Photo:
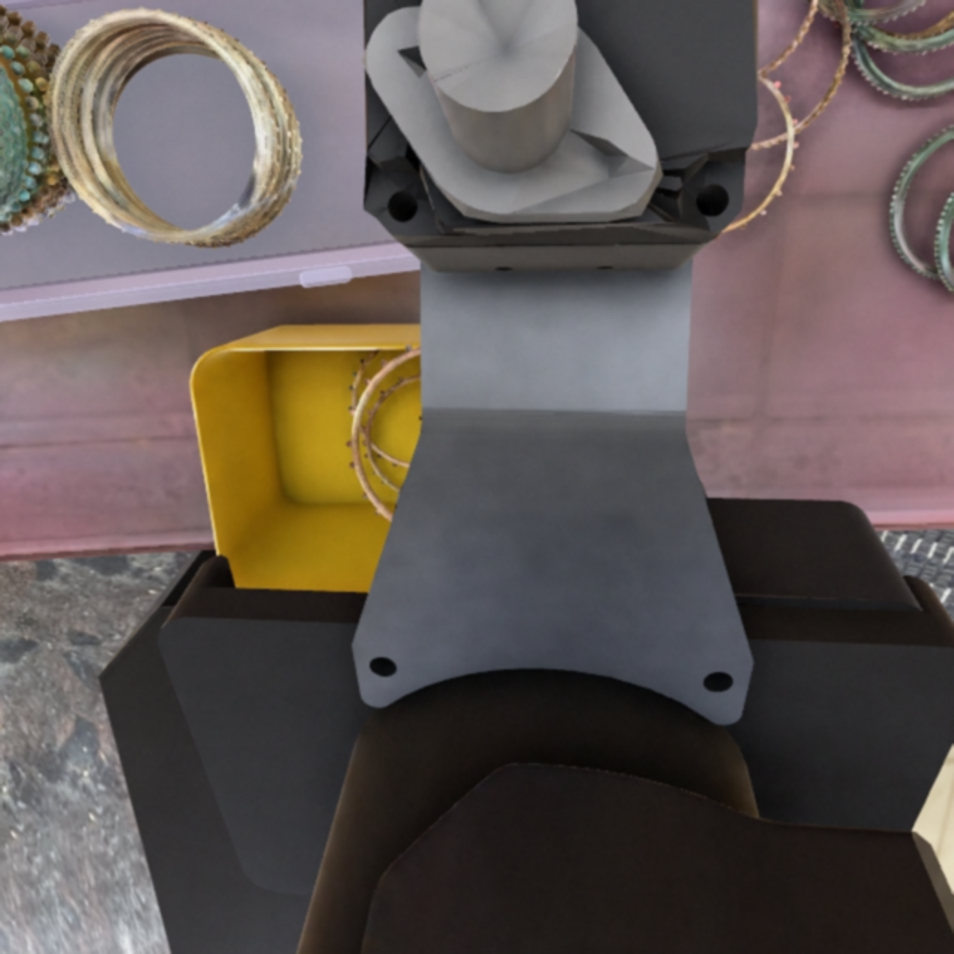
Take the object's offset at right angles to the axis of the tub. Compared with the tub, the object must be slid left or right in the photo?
Left
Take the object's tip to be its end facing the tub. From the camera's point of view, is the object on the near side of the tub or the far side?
The near side.
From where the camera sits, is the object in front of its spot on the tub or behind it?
in front
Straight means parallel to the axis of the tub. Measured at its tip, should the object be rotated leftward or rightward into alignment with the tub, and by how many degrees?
Leftward, 10°
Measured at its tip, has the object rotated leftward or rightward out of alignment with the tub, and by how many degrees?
Rightward, 10°
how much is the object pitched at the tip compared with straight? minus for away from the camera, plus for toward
-6°
